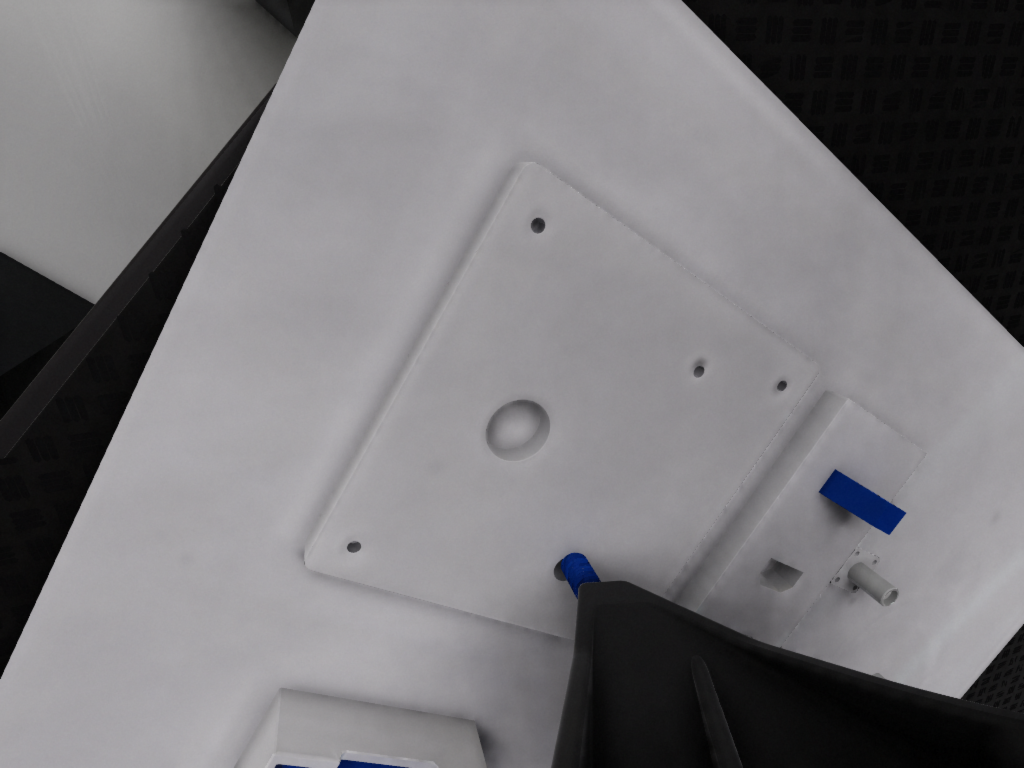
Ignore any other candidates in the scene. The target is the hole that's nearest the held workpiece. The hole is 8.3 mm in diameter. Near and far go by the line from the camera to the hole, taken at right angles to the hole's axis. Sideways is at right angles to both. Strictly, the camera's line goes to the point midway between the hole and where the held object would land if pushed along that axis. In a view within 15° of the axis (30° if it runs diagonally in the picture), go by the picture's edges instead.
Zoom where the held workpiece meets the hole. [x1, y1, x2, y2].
[520, 530, 620, 630]
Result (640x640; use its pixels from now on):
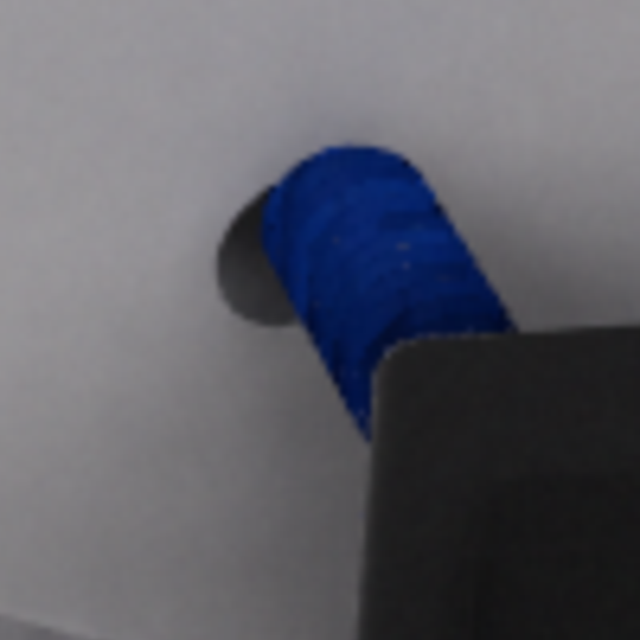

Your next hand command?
Swing the held workpiece's tail end 7.8° away from the viewer, pivoting on its leading end. Move the held workpiece 2.4 mm to the left and 2.1 mm away from the viewer. Then push it straight in.
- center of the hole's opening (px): (304, 251)
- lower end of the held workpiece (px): (345, 216)
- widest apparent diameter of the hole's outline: 184 px
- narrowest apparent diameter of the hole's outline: 135 px
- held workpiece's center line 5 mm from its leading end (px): (381, 279)
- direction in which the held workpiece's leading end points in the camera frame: [-0.22, -0.25, 0.94]
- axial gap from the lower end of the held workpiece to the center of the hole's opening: 1.6 mm
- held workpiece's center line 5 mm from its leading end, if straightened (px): (389, 289)
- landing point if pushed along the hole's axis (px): (331, 194)
